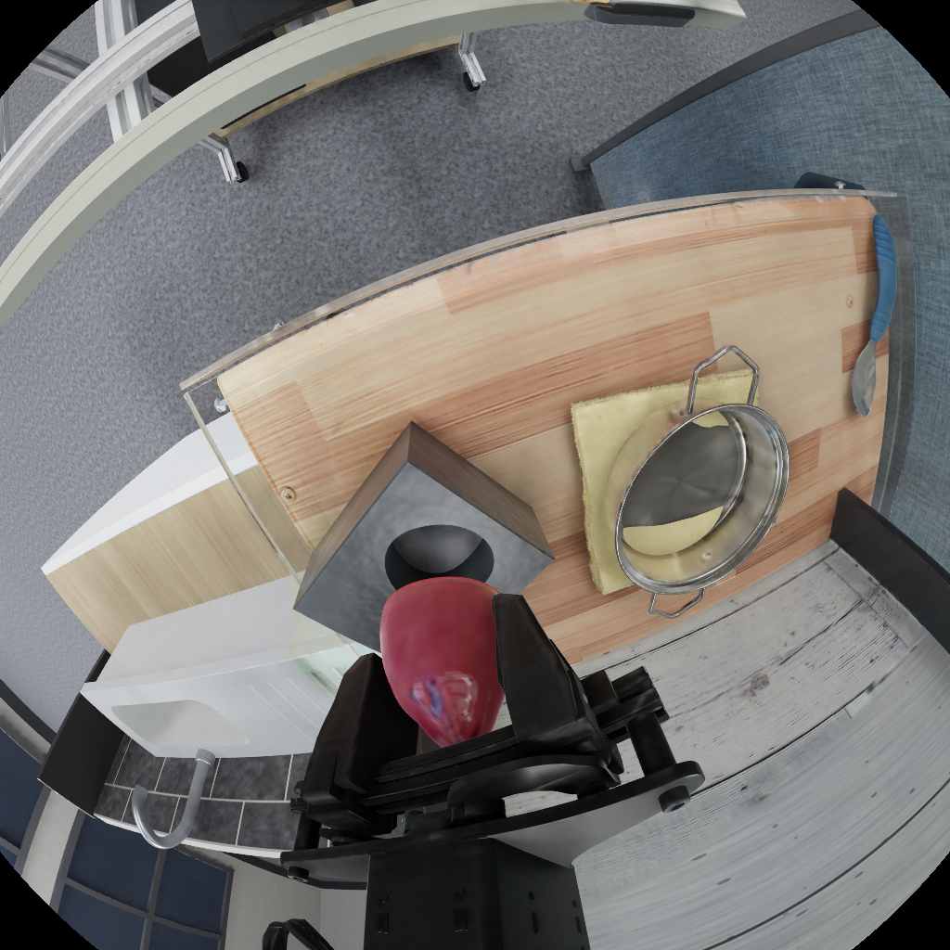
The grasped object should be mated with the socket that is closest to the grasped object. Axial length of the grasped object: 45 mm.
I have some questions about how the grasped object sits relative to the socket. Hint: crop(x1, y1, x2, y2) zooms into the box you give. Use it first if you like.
crop(290, 460, 620, 790)
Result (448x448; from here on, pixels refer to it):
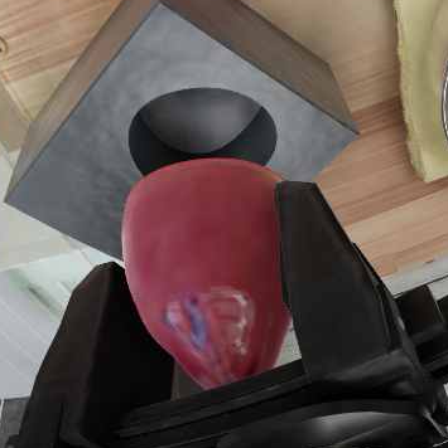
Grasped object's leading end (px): [210, 223]
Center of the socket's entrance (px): [202, 149]
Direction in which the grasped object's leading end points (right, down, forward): [-0.11, -0.45, 0.88]
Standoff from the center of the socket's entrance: 31.7 mm
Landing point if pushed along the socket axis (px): [204, 143]

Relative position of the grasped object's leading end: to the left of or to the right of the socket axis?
Right

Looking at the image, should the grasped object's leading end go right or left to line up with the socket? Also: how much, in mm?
Left, 0.8 mm

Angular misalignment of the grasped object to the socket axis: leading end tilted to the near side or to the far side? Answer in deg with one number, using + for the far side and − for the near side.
-1.3

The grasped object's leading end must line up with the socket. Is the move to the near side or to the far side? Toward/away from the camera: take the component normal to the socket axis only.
Far side
